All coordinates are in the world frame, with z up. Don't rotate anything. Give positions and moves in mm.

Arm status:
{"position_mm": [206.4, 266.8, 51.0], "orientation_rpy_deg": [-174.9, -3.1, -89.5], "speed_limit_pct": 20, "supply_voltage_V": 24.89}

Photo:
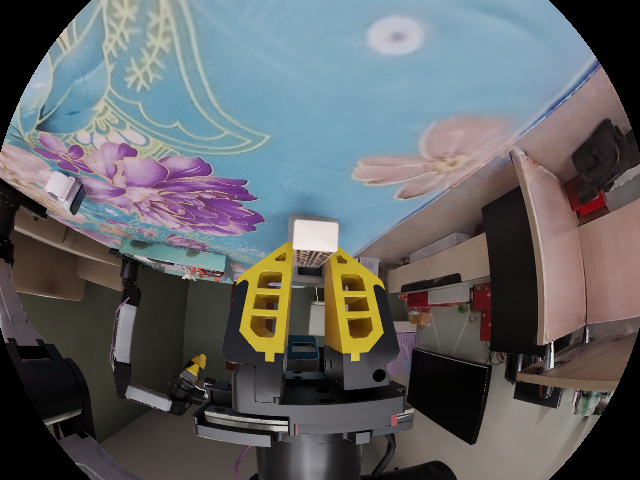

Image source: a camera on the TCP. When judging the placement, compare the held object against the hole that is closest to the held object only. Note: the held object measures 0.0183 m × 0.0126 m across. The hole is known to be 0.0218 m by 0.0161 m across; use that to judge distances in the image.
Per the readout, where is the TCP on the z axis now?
51.0
